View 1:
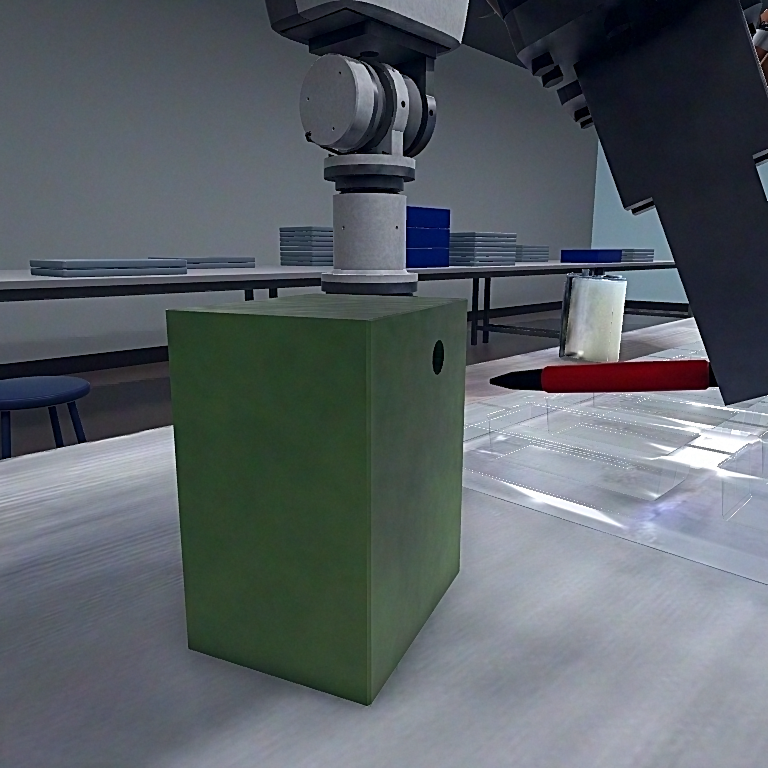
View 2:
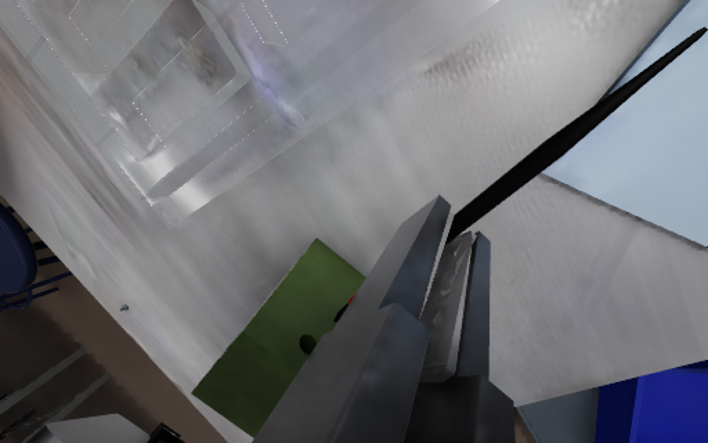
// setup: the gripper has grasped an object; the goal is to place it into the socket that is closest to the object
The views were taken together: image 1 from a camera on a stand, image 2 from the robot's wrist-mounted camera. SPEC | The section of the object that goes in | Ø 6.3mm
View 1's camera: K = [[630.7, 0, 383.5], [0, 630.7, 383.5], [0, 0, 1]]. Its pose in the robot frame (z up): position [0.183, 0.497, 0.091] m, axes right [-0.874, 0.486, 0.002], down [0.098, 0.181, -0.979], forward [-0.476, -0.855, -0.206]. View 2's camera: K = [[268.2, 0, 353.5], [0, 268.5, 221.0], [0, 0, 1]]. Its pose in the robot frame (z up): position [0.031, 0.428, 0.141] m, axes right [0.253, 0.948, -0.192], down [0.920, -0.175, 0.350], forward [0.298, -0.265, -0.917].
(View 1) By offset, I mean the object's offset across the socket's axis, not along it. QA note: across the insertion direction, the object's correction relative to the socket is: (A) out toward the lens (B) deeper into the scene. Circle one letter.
B
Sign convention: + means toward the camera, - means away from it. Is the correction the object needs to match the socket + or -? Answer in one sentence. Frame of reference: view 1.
The correction is -.
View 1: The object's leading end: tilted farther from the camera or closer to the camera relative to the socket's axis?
Farther
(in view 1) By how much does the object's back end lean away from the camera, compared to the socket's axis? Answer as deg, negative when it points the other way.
-3
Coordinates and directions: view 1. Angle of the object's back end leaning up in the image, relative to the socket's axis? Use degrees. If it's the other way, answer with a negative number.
+6
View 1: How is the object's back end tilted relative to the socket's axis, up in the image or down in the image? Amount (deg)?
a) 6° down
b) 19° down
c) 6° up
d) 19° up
c
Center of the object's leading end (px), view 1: [490, 381]
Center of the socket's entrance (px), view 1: [438, 357]
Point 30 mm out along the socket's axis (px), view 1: [569, 366]
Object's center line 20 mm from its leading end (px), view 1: [581, 378]
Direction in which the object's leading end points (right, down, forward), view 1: [-0.89, 0.03, 0.45]
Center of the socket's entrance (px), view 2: [308, 344]
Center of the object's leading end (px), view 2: [334, 320]
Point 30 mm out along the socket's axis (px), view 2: [356, 299]
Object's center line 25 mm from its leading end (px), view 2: [377, 287]
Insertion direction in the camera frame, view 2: [-0.61, 0.69, 0.39]
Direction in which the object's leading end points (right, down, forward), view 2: [-0.60, 0.63, 0.50]
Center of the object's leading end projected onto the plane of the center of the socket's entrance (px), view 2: [315, 338]
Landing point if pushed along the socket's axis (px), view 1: [435, 376]
